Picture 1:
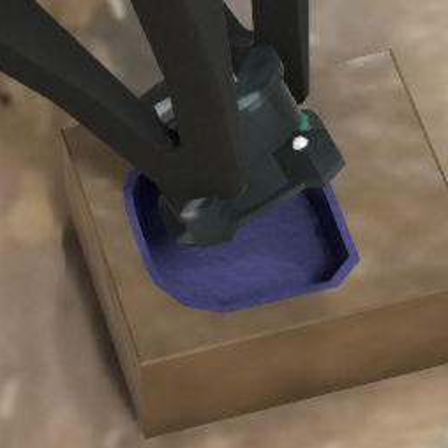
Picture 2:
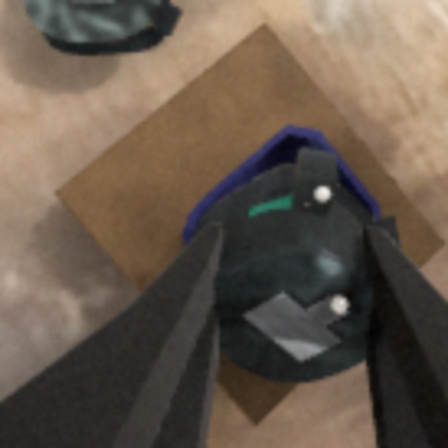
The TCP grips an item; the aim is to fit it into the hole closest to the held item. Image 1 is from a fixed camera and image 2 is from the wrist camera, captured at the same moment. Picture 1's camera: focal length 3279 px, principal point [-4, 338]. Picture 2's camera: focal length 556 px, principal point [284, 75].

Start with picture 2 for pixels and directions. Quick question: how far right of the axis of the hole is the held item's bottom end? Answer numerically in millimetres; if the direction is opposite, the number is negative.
-0.2
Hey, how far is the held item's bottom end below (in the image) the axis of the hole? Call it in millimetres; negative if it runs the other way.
-2.9
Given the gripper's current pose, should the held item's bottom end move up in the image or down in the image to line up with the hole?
down
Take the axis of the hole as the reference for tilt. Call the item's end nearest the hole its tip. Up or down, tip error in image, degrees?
Up 34°
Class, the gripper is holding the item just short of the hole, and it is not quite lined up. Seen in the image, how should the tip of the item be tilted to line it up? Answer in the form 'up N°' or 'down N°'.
down 34°
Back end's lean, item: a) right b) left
b
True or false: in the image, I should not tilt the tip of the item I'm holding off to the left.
False
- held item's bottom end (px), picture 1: [249, 183]
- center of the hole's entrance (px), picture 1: [236, 221]
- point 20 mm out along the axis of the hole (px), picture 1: [234, 157]
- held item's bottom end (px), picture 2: [299, 235]
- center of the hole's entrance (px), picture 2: [290, 235]
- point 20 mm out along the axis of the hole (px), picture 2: [307, 257]
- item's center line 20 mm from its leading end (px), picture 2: [300, 317]
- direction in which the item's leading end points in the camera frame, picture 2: [0.02, -0.50, 0.87]
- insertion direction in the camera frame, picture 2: [-0.15, 0.07, 0.99]
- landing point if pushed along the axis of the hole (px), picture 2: [289, 223]
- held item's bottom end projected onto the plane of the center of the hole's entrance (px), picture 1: [250, 224]
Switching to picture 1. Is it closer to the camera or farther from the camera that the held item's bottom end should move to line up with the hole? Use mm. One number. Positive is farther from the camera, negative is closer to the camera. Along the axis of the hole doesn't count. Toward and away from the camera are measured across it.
1.1
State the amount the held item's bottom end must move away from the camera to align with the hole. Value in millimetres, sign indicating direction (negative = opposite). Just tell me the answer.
1.1
